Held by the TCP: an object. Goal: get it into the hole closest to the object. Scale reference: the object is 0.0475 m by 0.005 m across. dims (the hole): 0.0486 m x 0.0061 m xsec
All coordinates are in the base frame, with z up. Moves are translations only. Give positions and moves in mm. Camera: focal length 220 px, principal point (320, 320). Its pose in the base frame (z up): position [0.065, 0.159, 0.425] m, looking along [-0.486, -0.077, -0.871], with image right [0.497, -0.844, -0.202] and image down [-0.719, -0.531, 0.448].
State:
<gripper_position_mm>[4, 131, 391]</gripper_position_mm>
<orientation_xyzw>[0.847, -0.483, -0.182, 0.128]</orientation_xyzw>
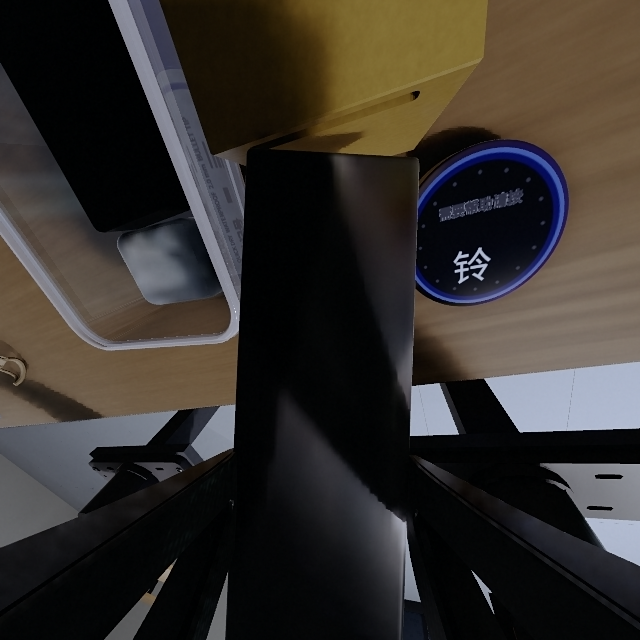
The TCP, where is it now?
[4, 131, 391]
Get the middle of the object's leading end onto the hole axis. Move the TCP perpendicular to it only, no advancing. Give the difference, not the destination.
[-1, 1, -5]
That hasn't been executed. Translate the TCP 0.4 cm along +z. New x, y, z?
[4, 131, 395]
